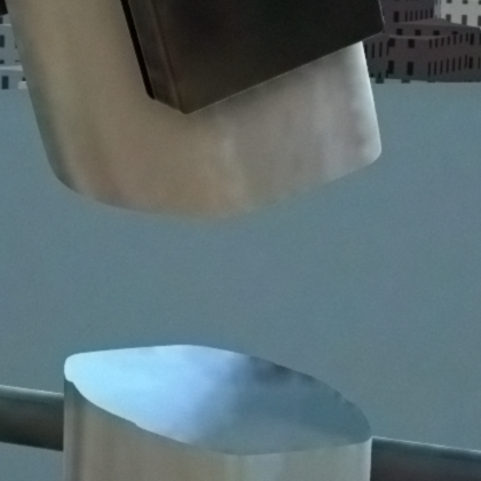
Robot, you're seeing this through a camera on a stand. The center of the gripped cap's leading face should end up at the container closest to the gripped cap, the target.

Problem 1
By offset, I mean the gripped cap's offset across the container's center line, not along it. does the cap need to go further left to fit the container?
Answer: no

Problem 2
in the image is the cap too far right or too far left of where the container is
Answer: too far left

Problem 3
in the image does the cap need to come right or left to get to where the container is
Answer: right

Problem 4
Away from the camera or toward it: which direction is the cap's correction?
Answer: Toward the camera.

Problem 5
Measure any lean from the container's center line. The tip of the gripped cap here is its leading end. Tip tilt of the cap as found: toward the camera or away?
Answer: As found, the tip is tilted 13° away from the camera.

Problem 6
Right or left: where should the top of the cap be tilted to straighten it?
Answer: right

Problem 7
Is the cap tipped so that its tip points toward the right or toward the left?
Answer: Its tip points toward the right.
